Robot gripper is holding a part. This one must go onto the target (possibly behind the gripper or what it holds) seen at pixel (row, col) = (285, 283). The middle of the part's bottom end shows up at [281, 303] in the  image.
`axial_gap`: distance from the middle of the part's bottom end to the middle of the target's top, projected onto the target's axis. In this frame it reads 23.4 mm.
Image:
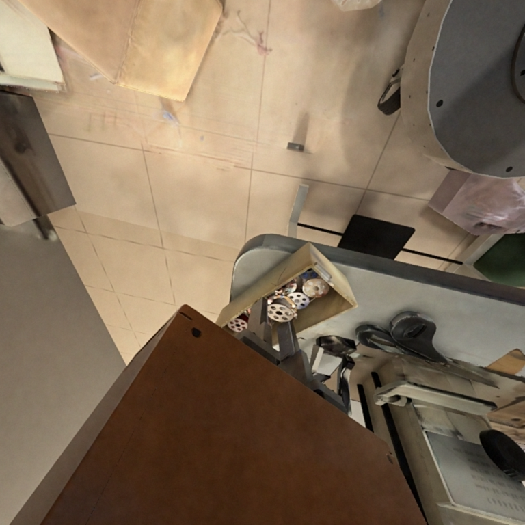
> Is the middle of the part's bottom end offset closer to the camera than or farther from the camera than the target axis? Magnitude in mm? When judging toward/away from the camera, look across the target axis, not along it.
2.0 mm farther
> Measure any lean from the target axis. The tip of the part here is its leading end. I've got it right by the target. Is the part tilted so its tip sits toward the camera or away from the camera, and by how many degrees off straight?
Tip toward the camera, 5.9°
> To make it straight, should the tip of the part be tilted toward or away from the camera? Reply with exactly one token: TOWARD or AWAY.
AWAY
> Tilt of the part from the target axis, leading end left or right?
right
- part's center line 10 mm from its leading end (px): [279, 312]
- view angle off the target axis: 41.9°
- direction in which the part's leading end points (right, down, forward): [0.27, -0.64, 0.72]
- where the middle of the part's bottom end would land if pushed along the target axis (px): [283, 286]
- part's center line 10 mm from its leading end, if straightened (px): [280, 311]
